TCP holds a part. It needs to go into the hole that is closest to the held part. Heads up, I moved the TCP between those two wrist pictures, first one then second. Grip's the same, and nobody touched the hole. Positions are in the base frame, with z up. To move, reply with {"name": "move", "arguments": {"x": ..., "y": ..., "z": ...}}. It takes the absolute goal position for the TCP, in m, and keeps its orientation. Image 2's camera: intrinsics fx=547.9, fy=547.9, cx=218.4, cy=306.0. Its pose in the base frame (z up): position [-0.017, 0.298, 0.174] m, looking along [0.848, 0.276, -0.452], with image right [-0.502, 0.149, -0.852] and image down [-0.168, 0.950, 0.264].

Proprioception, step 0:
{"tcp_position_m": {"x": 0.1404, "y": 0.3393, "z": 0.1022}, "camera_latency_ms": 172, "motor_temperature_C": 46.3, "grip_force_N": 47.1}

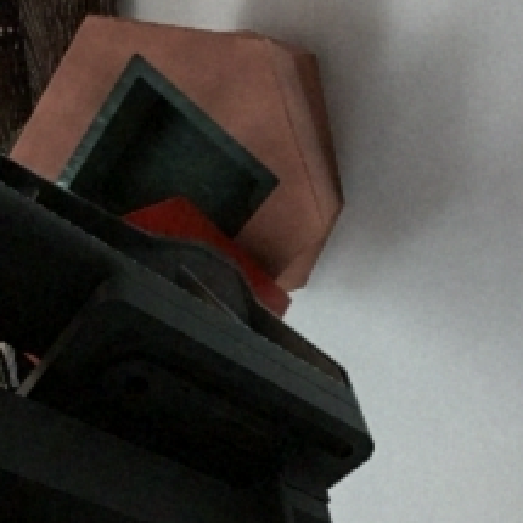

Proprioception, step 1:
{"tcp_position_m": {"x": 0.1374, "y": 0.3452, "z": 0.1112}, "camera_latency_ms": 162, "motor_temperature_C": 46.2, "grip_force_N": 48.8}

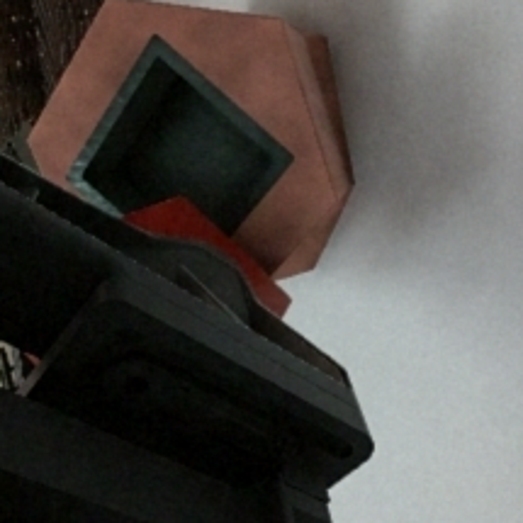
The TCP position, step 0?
{"x": 0.1404, "y": 0.3393, "z": 0.1022}
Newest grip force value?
48.8 N
